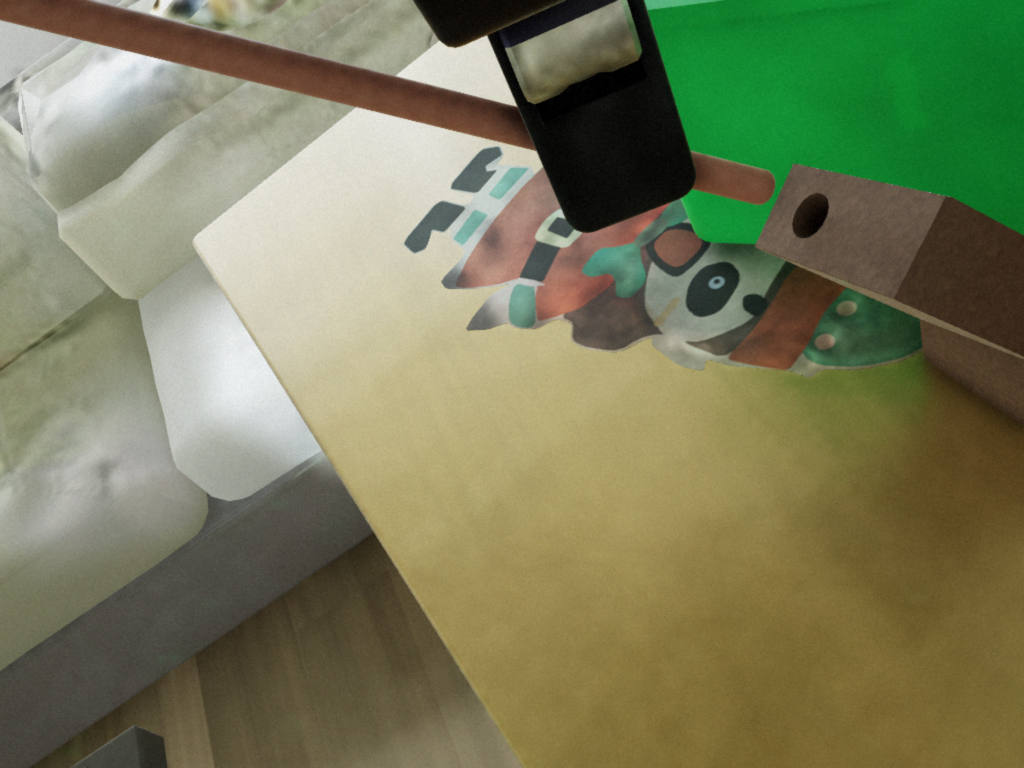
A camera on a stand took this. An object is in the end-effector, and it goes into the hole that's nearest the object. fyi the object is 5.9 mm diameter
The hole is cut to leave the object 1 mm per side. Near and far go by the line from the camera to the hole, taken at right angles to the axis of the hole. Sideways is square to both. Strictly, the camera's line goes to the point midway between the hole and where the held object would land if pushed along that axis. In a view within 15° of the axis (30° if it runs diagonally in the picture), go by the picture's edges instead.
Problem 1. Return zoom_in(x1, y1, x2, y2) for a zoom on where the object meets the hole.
zoom_in(690, 120, 870, 300)
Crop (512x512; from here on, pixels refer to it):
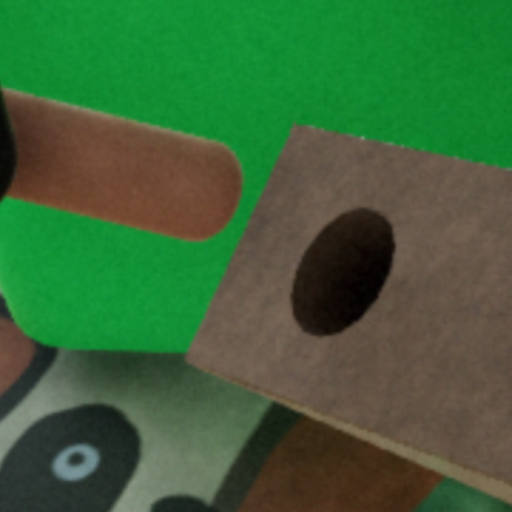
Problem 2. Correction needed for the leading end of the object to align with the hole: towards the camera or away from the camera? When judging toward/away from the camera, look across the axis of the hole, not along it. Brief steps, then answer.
Leading end at (230, 198), hole at (341, 272)
Gap along the axis ≈ 6.0 mm
Pushed straight in, it lands at (303, 233)
Its miss has a component of 52.5 px away from the camera
Scale that way ≈ 10.54 px/mm
Offset = 52.5 / 10.54 = 5.0 mm
So: Towards
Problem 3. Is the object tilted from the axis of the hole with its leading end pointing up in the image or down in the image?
Up
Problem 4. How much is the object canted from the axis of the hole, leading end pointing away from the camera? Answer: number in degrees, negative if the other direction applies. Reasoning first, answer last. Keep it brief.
If it were straight, the object would be seen about 54° from end-on
It's seen about 66° from end-on
Its back end leans 66 - 54 = 12° away from the camera, so its leading end points towards the camera
So: -12
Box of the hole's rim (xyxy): [291, 206, 394, 337]
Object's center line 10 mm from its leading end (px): (75, 160)
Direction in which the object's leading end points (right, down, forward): [0.96, 0.18, 0.19]
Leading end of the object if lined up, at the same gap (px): (267, 237)
